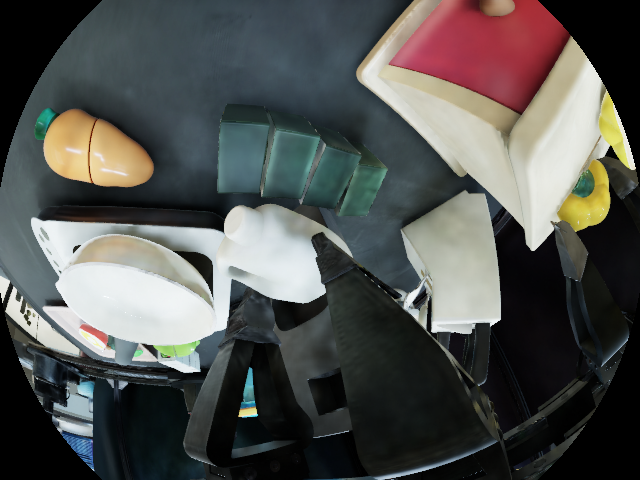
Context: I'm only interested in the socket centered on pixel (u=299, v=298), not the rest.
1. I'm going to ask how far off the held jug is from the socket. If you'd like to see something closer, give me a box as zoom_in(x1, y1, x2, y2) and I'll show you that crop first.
zoom_in(170, 110, 430, 370)
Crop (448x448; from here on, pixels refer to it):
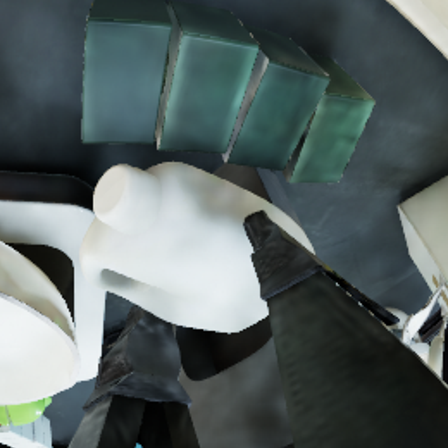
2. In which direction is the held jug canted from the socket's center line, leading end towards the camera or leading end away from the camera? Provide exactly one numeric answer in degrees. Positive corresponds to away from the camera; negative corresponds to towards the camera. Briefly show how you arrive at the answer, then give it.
Leading end at x=258, y=276
50 mm back along its center line: x=152, y=235
If it were straight, that would be at x=144, y=209
The difference has a component of 16.8 px towards the camera
At about 2.26 px/mm, that's 16.8 / 2.26 = 7.4 mm
Its back end leans asin(7.4 / 50) = 9° that way, so its leading end points away from the camera
So: 9
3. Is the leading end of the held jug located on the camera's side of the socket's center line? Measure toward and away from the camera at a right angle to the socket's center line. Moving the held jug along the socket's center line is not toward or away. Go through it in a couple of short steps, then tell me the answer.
Leading end at x=258, y=276, socket at x=223, y=325
Gap along the axis ≈ 3.4 mm
Pushed straight in, it lands at x=263, y=279
Its miss has a component of 17.5 px towards the camera
Scale that way ≈ 2.25 px/mm
Offset = 17.5 / 2.25 = 7.8 mm
So: yes
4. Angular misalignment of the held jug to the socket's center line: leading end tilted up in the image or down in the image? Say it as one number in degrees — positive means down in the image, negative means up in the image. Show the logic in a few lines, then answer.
Leading end at x=258, y=276
50 mm back along its center line: x=152, y=235
If it were straight, that would be at x=144, y=209
The difference has a component of 21.9 px down in the image
At about 4.24 px/mm, that's 21.9 / 4.24 = 5.2 mm
Its back end leans asin(5.2 / 50) = 6° that way, so its leading end points up in the image
So: -6
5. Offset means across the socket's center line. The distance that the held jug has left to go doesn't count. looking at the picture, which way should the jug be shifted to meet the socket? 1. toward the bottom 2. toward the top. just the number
1
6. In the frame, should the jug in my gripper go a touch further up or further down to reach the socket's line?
down
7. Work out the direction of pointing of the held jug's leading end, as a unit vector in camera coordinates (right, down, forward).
[0.48, 0.29, 0.83]
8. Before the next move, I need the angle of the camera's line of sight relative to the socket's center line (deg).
41°
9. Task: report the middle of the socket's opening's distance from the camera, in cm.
13.5 cm
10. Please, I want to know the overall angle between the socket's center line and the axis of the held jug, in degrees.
10°
